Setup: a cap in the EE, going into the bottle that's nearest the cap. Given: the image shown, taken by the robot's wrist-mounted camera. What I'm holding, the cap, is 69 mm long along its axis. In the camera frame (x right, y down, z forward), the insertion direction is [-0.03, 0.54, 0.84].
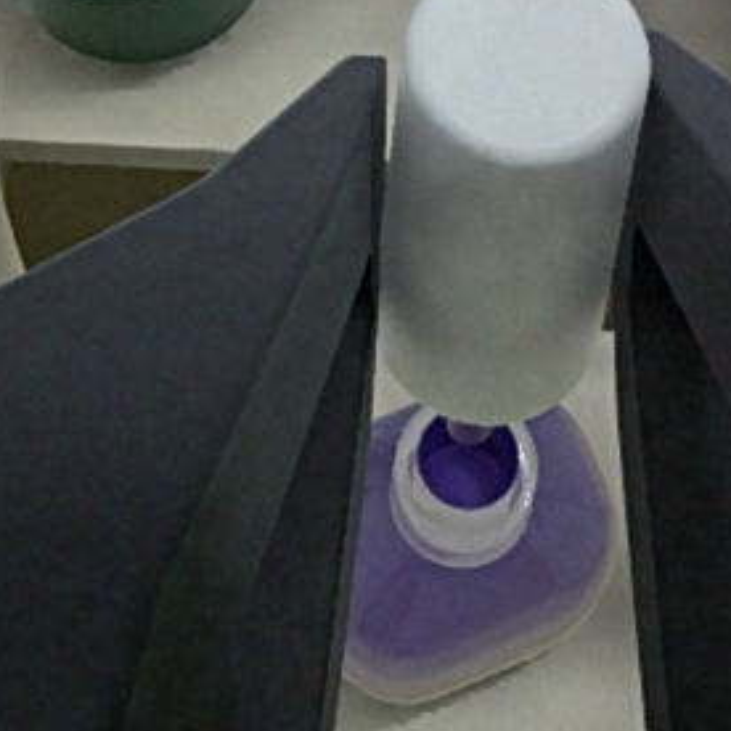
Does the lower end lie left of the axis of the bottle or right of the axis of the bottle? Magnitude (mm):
0 mm

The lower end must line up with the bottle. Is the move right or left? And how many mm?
0 mm

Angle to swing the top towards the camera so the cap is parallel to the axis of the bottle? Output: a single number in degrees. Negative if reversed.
1.3

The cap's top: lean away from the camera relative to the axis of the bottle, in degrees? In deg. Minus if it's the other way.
1.3

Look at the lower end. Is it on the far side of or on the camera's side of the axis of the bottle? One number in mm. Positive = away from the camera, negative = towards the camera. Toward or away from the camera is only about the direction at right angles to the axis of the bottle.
2

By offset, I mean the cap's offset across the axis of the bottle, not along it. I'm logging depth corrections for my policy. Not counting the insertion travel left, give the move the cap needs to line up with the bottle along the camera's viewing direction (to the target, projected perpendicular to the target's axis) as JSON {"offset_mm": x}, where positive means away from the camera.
{"offset_mm": -2}

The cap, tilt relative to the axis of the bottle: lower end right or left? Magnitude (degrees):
right, 0.7°
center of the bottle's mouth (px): [468, 456]
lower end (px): [468, 427]
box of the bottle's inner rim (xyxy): [418, 406, 518, 507]
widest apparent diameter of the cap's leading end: 45 px
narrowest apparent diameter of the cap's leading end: 43 px
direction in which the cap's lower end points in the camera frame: [-0.02, 0.56, 0.83]
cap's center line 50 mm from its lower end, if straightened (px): [511, 205]
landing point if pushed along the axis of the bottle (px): [466, 436]
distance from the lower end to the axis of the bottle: 2 mm
